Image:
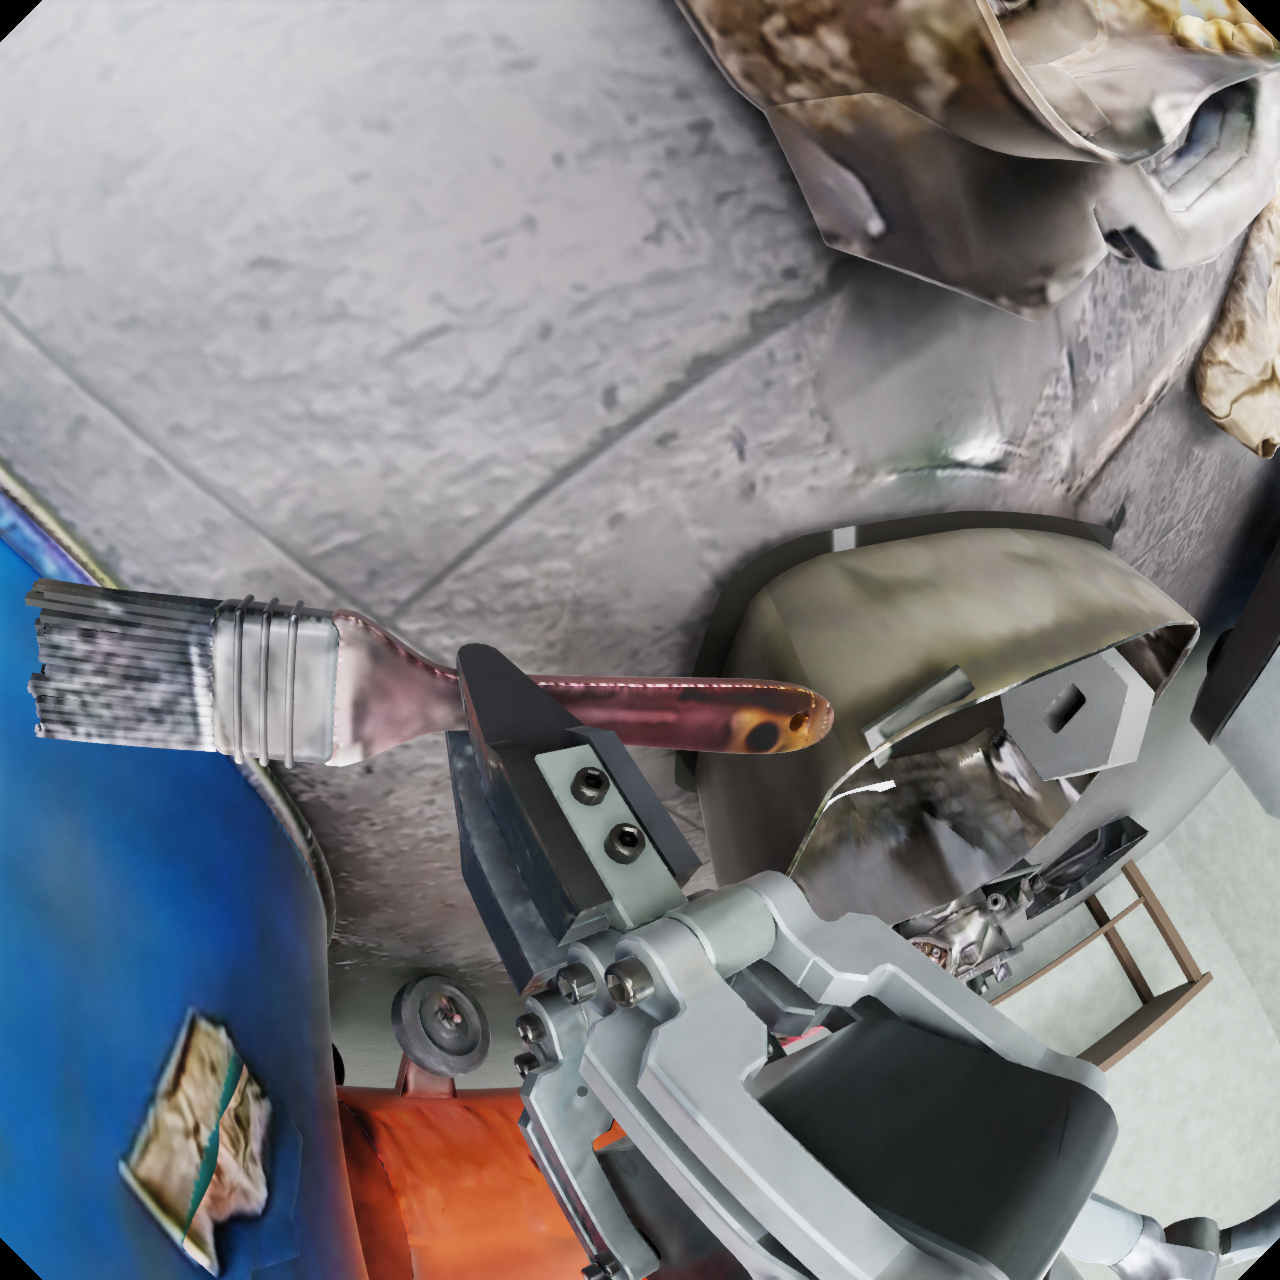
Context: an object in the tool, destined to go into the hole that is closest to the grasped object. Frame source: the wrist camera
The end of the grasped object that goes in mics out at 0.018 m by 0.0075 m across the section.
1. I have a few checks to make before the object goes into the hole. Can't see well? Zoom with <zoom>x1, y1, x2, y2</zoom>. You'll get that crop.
<zoom>460, 410, 1190, 1140</zoom>
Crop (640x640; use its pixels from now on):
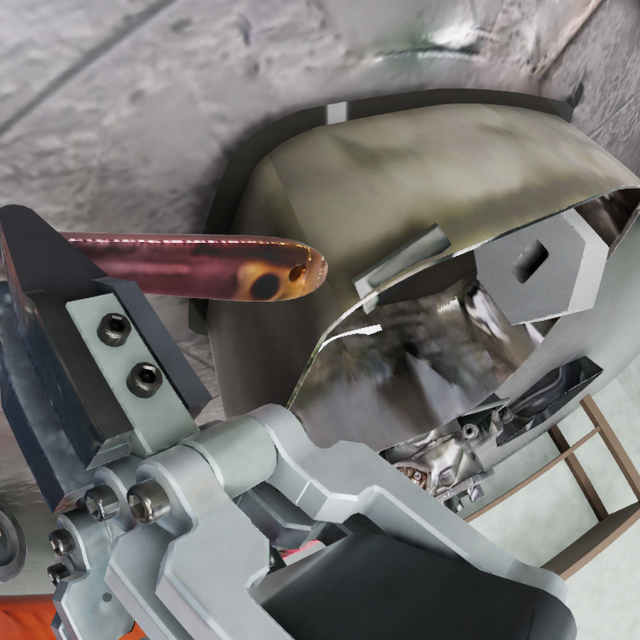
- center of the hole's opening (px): x=529, y=261
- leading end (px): x=321, y=271
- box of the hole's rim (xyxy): [508, 236, 550, 285]
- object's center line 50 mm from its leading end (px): x=180, y=265
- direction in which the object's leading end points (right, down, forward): [0.89, 0.10, 0.45]
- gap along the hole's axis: 163 mm
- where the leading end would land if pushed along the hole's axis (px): x=528, y=280
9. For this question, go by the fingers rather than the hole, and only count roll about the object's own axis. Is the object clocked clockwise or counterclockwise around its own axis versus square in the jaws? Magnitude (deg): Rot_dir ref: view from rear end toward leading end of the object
counterclockwise, 23.0°
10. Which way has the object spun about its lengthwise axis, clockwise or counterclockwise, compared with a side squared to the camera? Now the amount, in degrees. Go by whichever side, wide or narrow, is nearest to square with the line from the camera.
clockwise, 22.9°
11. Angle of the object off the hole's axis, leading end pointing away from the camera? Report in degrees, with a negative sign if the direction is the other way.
0.2
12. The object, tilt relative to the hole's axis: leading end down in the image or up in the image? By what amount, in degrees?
up, 1.2°
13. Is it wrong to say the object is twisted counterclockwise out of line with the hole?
No
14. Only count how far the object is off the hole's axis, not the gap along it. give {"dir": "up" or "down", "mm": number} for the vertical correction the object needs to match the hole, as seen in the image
{"dir": "up", "mm": 10}
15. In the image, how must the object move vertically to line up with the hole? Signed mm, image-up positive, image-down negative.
+10 mm
